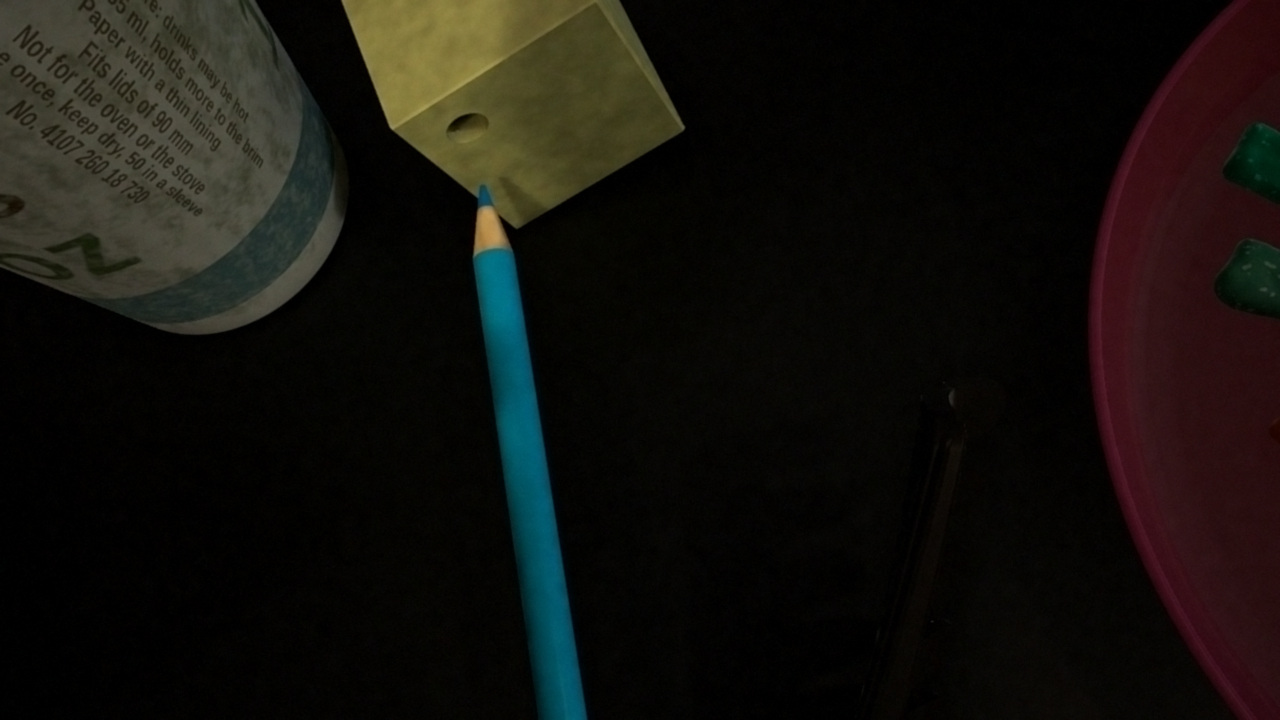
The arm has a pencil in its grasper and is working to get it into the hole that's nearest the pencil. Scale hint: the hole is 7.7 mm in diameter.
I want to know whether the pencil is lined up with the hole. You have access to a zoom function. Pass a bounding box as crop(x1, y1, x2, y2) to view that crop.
crop(330, 30, 630, 330)
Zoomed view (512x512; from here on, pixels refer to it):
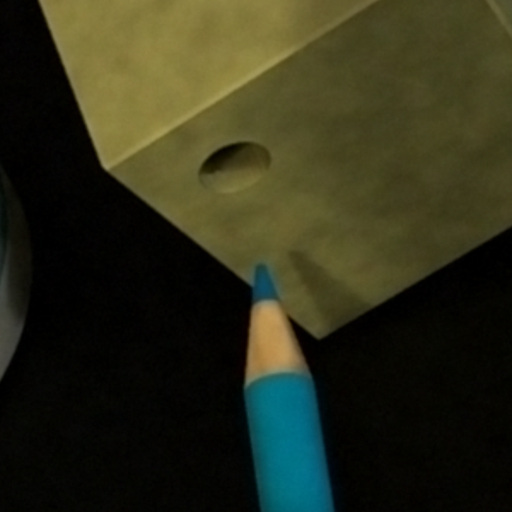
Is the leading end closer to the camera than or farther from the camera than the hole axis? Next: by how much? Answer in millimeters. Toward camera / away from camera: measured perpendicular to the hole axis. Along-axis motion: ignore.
Farther, 7.4 mm
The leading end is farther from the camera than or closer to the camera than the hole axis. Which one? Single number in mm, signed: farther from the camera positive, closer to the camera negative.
+7.4
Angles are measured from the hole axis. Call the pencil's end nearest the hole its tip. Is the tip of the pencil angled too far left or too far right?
Too far right
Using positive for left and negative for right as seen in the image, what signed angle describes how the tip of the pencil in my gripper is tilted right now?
-12°
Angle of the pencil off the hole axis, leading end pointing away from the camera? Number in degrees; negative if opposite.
-2
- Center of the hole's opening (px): [234, 167]
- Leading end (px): [260, 264]
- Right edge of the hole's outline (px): [270, 153]
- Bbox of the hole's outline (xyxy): [198, 141, 270, 193]
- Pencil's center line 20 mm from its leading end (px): [286, 436]
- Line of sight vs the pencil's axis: 59°
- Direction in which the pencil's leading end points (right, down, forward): [-0.18, -0.92, 0.34]
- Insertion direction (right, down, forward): [-0.38, -0.85, 0.36]
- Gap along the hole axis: 7.0 mm
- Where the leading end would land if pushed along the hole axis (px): [239, 212]
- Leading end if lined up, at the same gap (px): [257, 221]
